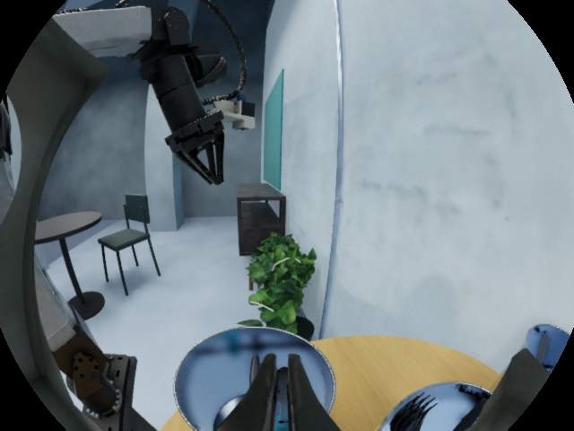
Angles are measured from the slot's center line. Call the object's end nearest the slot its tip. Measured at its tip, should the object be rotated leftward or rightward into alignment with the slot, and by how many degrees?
Leftward, 2°
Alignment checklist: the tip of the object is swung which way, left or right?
right
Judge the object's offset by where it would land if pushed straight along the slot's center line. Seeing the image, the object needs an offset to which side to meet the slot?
The left
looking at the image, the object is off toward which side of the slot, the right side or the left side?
the right side
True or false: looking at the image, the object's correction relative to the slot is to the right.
False
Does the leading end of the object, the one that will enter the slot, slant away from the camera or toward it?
away
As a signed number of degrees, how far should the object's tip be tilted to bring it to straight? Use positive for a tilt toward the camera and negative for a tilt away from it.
+28°
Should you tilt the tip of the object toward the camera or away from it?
toward
